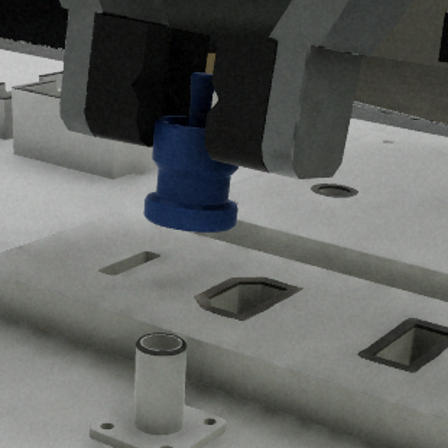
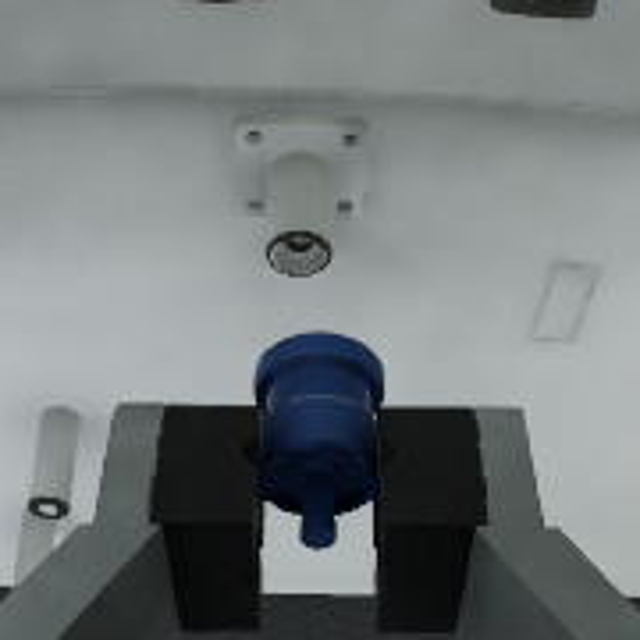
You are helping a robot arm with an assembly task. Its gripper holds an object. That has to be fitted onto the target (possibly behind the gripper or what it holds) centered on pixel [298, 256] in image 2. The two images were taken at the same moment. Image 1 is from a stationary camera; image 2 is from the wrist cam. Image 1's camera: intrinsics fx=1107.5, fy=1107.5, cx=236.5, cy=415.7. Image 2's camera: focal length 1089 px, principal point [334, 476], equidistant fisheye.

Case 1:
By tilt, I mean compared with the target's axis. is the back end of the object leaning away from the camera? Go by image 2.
no

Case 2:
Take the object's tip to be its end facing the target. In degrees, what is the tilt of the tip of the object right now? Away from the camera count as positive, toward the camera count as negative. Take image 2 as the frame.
+6°

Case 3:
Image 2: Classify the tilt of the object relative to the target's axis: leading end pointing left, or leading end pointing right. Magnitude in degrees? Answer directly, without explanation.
0 degrees

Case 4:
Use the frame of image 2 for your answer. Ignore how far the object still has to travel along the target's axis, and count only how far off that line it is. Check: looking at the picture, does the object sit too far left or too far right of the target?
Too far right

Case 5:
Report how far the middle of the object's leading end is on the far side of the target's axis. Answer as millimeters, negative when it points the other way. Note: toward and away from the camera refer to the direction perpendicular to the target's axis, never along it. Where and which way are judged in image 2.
-3

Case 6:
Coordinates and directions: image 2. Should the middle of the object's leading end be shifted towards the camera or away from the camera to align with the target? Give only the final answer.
away
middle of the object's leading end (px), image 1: [189, 221]
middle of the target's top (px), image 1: [161, 342]
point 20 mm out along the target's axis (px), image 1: [165, 224]
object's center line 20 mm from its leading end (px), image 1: [202, 89]
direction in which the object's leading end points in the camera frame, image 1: [-0.11, 0.92, 0.37]
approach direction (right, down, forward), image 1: [-0.06, 0.88, 0.46]
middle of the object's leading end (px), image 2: [319, 374]
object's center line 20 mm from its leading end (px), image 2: [318, 523]
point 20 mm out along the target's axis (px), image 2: [296, 387]
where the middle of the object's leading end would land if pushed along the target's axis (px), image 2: [319, 240]
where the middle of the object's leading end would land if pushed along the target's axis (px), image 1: [184, 340]

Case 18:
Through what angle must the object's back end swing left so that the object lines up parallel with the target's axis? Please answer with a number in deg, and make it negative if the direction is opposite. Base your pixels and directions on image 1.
3

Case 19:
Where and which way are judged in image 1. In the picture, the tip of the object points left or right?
left
